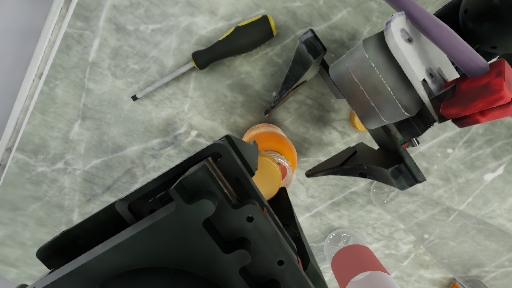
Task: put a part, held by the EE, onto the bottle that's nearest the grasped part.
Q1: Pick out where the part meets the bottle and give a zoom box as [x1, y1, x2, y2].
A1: [170, 80, 300, 210]
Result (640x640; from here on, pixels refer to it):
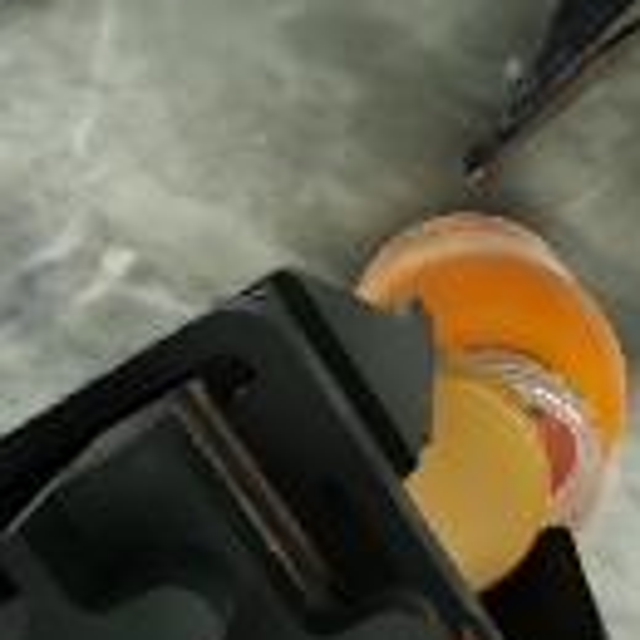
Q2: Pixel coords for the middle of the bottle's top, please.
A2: [501, 486]
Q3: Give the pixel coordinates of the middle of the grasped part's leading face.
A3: [419, 462]
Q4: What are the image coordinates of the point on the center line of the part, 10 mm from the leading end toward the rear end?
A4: [422, 485]
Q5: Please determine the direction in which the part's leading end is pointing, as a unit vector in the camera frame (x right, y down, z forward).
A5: [-0.05, -0.20, 0.98]
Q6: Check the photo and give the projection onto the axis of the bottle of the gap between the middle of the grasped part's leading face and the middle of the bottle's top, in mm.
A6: 4.6
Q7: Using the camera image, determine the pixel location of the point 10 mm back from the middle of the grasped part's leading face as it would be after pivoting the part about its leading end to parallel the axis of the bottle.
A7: [420, 486]
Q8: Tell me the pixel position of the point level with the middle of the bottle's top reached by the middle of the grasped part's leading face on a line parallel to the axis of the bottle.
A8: [419, 452]
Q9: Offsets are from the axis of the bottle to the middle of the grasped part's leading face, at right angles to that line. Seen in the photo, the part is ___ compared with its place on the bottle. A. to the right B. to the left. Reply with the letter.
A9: B
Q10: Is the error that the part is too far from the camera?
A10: No
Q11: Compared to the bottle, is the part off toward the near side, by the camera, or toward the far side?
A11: Toward the near side, 8.2 mm.
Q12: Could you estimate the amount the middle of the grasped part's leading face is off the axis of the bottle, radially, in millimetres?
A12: 15.6
